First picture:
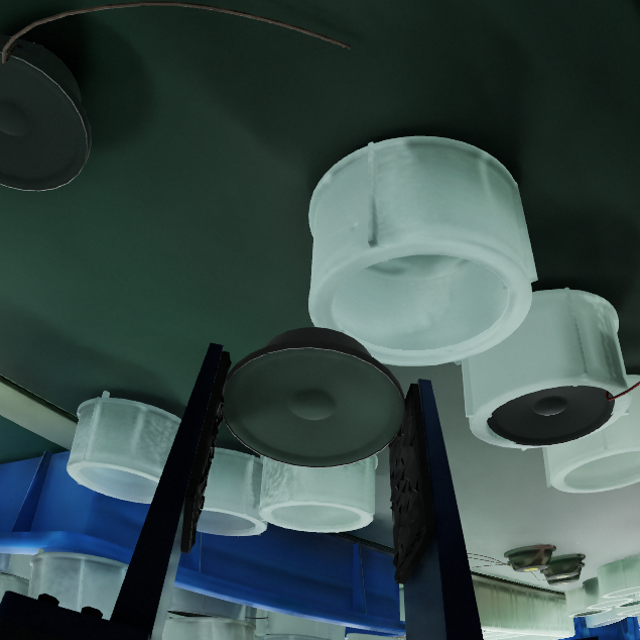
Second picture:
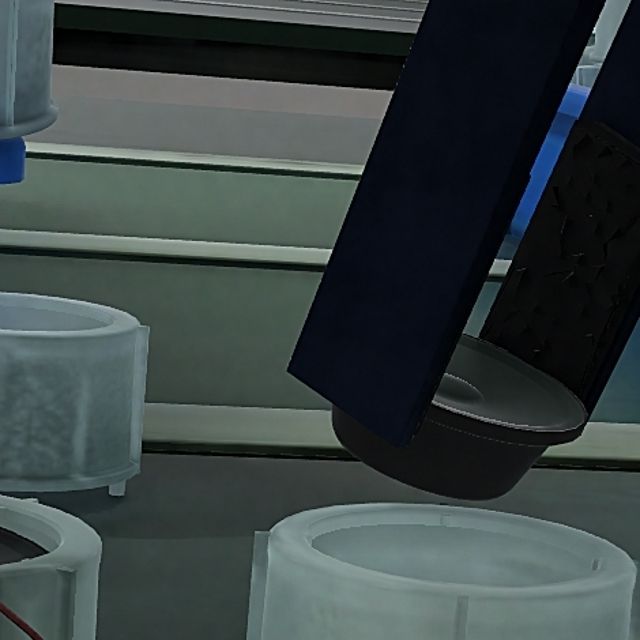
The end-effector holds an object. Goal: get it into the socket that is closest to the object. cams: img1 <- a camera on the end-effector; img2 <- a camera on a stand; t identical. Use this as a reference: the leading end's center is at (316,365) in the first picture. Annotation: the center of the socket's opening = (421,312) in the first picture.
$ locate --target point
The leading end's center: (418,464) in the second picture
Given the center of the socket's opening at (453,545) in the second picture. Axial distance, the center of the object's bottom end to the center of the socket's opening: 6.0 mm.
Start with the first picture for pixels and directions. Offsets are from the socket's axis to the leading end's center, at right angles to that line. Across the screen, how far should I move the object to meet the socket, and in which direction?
30 mm to the right
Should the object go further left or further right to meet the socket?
right
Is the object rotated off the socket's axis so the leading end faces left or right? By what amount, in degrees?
Left, 1 degree
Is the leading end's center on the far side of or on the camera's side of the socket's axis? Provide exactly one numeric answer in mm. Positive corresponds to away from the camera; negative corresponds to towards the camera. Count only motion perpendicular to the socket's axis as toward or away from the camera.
20
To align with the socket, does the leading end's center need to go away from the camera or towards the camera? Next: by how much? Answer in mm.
Towards, 20 mm
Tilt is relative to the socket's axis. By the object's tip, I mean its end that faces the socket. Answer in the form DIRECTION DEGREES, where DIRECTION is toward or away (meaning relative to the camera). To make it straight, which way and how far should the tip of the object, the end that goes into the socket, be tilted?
toward 16
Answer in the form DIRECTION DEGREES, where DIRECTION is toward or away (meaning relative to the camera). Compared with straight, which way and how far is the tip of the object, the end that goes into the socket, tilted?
away 16
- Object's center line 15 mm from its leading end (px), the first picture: (313,401)
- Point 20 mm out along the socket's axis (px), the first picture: (424,374)
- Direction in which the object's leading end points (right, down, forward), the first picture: [0.04, -0.44, 0.90]
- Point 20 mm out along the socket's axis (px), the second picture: (464,430)
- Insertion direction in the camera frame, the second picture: [-0.10, 0.97, 0.22]
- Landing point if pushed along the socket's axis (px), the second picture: (415,497)
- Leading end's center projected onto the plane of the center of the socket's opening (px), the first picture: (317,348)
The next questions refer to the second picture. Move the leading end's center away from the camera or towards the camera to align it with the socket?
Towards
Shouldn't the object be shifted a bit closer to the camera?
Yes
